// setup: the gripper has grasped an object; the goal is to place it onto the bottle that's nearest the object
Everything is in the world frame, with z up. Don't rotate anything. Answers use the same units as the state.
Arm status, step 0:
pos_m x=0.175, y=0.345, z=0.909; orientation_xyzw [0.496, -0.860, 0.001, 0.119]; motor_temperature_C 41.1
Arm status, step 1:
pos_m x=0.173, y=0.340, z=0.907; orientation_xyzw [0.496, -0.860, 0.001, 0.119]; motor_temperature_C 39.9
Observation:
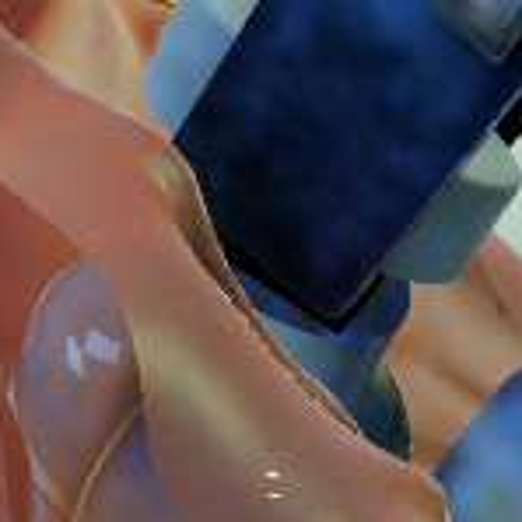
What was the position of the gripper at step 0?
x=0.175, y=0.345, z=0.909
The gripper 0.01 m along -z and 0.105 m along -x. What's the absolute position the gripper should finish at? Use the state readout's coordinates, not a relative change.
x=0.068, y=0.340, z=0.897
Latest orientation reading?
[0.496, -0.860, 0.001, 0.119]
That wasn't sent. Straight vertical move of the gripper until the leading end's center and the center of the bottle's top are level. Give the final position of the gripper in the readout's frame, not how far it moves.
x=0.173, y=0.340, z=0.892
